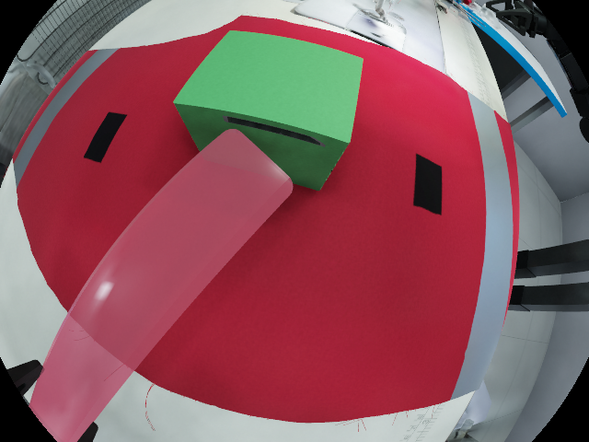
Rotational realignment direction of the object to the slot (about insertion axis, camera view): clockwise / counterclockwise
counterclockwise

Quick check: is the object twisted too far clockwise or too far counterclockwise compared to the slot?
clockwise

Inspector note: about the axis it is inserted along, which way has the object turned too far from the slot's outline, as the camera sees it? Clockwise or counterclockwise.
clockwise

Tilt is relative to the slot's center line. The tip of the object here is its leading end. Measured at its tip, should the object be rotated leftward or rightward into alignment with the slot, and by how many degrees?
Leftward, 26°

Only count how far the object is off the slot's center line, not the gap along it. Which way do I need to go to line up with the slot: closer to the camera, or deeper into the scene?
Closer to the camera.
